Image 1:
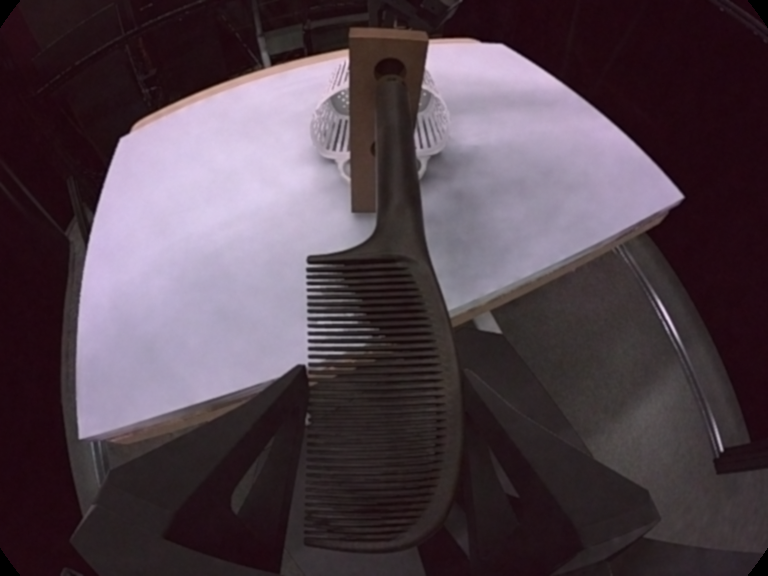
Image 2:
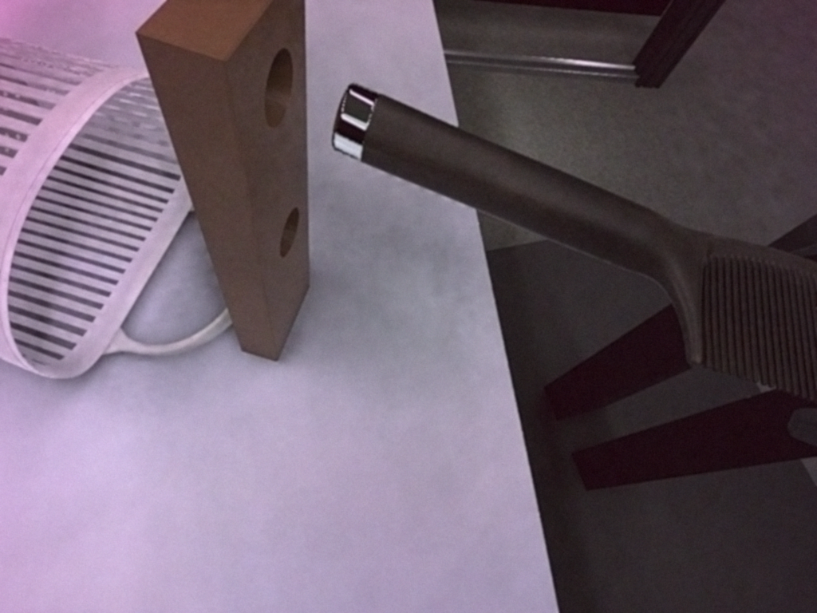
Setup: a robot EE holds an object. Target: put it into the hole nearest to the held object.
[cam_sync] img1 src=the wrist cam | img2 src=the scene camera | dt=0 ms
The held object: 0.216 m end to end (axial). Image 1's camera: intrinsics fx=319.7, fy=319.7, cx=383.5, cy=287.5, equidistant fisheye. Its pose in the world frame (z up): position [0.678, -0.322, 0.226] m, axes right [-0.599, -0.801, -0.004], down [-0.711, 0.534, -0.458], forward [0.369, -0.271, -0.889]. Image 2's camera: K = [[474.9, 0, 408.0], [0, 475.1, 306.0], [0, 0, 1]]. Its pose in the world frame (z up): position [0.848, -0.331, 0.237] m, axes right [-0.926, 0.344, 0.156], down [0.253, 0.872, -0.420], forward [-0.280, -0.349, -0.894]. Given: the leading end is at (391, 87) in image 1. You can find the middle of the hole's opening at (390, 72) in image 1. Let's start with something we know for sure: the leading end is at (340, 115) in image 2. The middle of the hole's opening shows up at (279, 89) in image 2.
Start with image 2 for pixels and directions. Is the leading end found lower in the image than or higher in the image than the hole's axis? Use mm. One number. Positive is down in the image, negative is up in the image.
1.8
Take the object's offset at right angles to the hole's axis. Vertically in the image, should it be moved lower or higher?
Higher
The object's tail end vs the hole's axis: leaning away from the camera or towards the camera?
Away
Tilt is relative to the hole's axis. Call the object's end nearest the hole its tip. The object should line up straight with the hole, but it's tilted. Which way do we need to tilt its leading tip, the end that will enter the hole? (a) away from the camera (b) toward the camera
a
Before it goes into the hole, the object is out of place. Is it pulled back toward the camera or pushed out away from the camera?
Pushed out
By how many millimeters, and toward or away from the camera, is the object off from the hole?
1.4 mm away from the camera.
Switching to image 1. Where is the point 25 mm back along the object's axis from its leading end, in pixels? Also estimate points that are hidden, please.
(393, 110)
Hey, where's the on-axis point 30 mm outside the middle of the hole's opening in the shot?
(392, 93)
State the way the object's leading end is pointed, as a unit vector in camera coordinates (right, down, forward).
[-0.03, -0.92, 0.39]
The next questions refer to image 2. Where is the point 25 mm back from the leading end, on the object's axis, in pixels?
(425, 148)
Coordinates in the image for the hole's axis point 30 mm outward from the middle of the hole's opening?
(385, 123)
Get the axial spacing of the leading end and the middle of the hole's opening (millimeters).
17.3
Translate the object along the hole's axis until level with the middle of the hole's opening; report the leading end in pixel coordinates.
(279, 96)
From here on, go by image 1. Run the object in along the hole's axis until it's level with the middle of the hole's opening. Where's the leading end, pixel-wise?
(389, 75)
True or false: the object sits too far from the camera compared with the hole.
True
